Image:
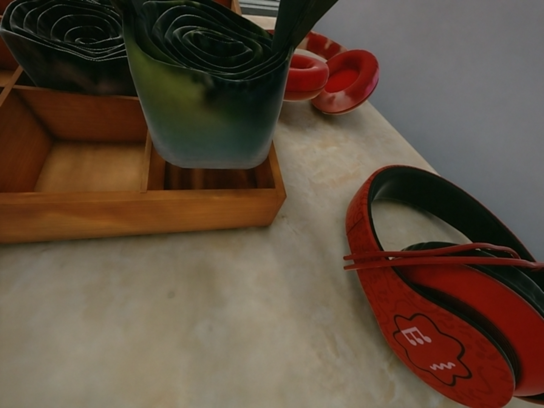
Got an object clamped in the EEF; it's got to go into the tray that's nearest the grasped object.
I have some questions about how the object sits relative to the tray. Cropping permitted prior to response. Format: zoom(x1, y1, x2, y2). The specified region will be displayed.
zoom(110, 0, 380, 270)
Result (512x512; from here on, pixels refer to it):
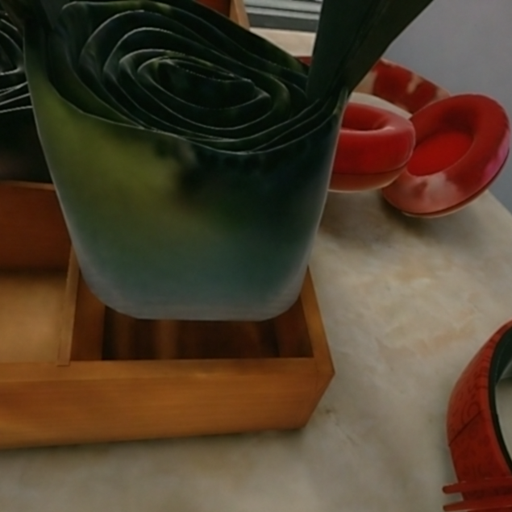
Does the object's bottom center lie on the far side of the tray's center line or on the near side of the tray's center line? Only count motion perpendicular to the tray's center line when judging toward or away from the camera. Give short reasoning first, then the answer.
Bottom at (198, 242), tray at (196, 271)
Gap along the axis ≈ 4.4 mm
Pushed straight in, it lands at (198, 251)
Its miss has a component of 20.6 px to the far side
Scale that way ≈ 1.82 px/mm
Offset = 20.6 / 1.82 = 11.3 mm
Answer: Far side
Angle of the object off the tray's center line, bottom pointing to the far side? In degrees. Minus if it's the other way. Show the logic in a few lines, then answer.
Bottom at (198, 242)
50 mm back along its center line: (202, 105)
If it were straight, that would be at (201, 105)
The difference has a component of 0.2 px to the far side
At about 1.83 px/mm, that's 0.2 / 1.83 = 0.1 mm
Its top leans asin(0.1 / 50) = 0° that way
Answer: 0
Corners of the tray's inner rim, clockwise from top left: (87, 193), (281, 211), (315, 357), (68, 361)
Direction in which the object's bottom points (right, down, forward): [-0.25, 0.50, 0.83]
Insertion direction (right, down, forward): [-0.24, 0.50, 0.83]
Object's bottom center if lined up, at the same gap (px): (196, 263)
